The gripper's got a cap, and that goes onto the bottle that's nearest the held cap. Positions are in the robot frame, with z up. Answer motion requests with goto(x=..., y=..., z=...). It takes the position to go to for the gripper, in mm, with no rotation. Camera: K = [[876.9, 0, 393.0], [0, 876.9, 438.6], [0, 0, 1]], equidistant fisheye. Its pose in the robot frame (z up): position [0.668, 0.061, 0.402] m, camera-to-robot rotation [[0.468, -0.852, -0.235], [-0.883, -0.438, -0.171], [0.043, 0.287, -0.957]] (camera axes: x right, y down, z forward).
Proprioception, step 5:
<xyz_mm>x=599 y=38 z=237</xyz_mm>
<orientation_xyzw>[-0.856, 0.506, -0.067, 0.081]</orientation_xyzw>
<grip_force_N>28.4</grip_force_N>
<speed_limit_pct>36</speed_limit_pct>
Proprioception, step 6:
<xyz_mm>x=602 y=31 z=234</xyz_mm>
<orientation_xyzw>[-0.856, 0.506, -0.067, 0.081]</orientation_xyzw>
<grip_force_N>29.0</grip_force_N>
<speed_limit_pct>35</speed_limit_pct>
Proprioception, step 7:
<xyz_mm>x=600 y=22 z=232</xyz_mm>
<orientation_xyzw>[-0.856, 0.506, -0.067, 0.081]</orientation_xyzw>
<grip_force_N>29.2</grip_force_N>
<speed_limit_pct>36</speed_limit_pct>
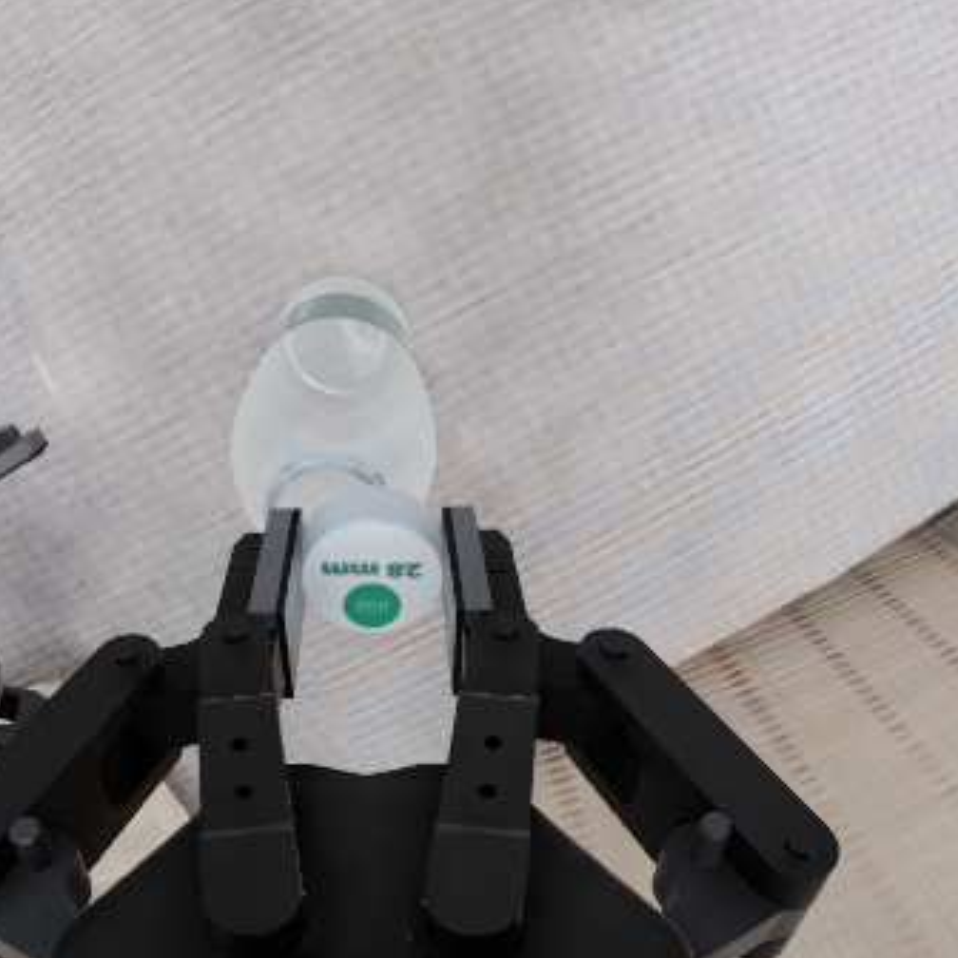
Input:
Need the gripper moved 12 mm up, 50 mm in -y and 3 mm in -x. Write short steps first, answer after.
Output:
Now at x=600 y=22 z=232
Move by x=-3 y=-50 z=12
x: 600 - 3 = 597
y: 22 - 50 = -28
z: 232 + 12 = 244
=> goto(x=597, y=-28, z=244)

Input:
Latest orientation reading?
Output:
[-0.856, 0.506, -0.067, 0.081]

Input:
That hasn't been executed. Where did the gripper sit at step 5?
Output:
x=599 y=38 z=237
